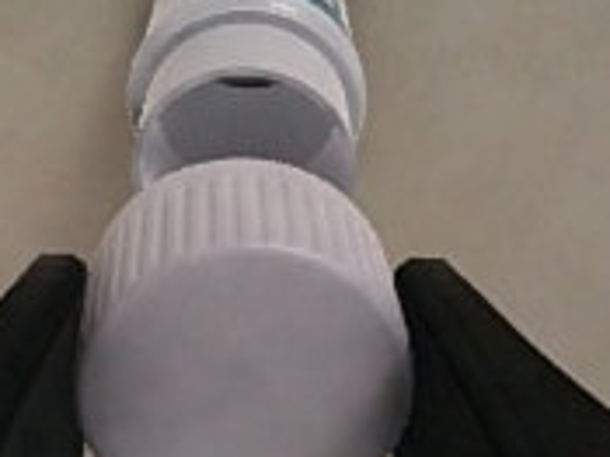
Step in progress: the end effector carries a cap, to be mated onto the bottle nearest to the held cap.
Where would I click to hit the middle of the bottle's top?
[243, 171]
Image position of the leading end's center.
[238, 291]
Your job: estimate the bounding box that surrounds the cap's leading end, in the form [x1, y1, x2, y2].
[88, 156, 387, 415]
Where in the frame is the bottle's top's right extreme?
[357, 176]
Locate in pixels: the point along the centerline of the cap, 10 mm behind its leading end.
[241, 345]
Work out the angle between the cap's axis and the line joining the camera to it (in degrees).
34.5
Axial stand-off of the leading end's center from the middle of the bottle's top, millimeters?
20 mm
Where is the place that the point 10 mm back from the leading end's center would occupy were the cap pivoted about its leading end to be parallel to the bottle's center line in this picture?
[236, 347]
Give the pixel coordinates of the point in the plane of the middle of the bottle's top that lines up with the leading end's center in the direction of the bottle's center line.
[241, 205]
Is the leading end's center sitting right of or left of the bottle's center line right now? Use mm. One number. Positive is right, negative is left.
0
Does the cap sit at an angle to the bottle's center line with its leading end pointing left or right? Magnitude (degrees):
3.7° left
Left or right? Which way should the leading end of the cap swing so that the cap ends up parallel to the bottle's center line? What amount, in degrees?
3.7° right
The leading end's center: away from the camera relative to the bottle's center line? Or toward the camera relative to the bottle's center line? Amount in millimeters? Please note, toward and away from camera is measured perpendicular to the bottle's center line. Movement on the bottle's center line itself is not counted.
5 mm away
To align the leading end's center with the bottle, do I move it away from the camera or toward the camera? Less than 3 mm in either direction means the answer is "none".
toward
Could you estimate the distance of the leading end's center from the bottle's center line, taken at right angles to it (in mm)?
5
